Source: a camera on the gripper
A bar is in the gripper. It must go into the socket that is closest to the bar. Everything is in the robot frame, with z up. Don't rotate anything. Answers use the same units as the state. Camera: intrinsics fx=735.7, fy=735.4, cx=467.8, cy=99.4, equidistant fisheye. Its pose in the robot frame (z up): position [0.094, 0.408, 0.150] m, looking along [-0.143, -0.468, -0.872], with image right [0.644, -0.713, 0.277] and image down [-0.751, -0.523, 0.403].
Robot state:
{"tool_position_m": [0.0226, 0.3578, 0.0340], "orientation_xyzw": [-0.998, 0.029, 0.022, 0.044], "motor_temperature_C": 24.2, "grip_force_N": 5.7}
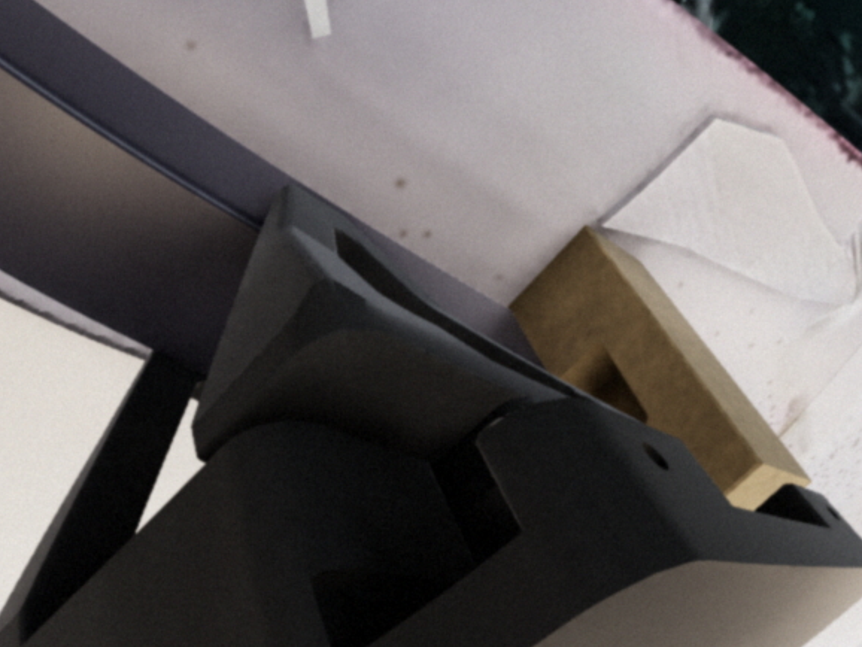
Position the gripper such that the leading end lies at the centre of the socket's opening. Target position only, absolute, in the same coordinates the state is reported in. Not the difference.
[0.0324, 0.3444, 0.0507]
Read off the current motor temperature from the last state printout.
24.2 C
